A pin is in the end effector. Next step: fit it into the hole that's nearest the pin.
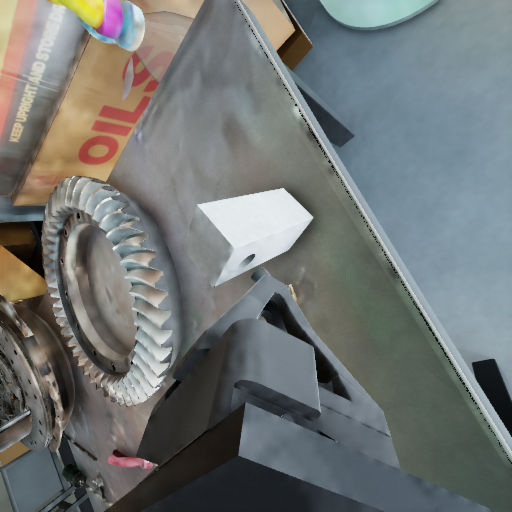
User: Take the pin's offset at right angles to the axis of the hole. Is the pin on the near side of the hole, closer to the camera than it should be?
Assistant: No

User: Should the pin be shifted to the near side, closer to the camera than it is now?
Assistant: Yes
